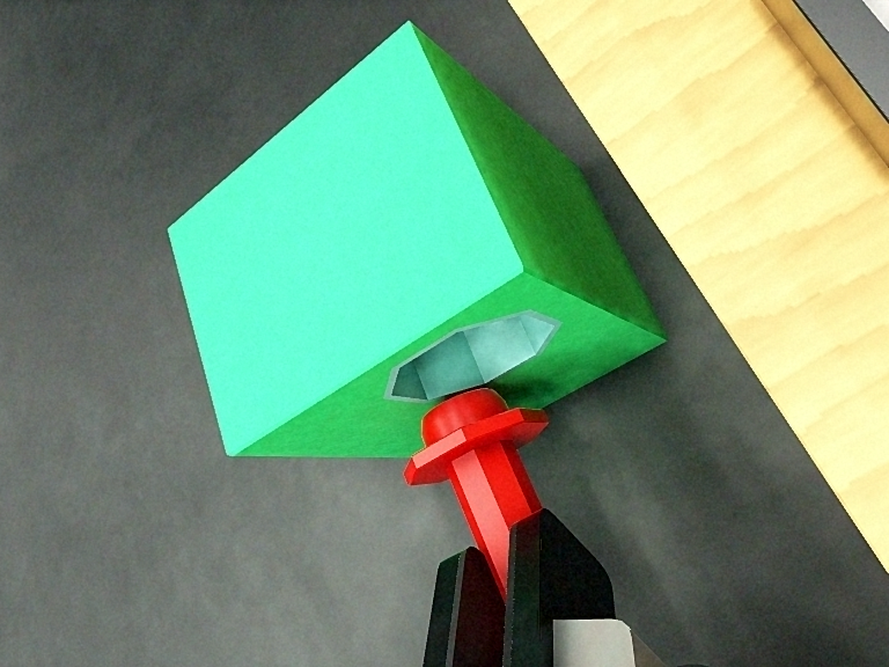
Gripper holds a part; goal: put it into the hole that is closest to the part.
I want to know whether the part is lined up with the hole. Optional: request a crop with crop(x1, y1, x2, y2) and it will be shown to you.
crop(290, 180, 680, 570)
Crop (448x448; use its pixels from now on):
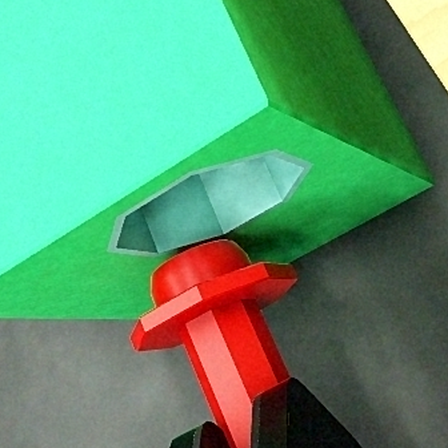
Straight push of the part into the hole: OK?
No. Shift the part 5.8 mm right and 15.8 mm toward the camera. Then slide it straight in.
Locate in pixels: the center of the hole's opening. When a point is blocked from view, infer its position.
(209, 208)
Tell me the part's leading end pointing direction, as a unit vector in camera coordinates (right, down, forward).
[-0.38, -0.86, 0.34]
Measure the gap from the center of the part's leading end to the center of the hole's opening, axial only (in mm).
2.3
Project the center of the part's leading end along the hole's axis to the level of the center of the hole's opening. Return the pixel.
(188, 248)
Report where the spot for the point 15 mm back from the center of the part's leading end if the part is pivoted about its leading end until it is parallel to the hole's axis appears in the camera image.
(224, 340)
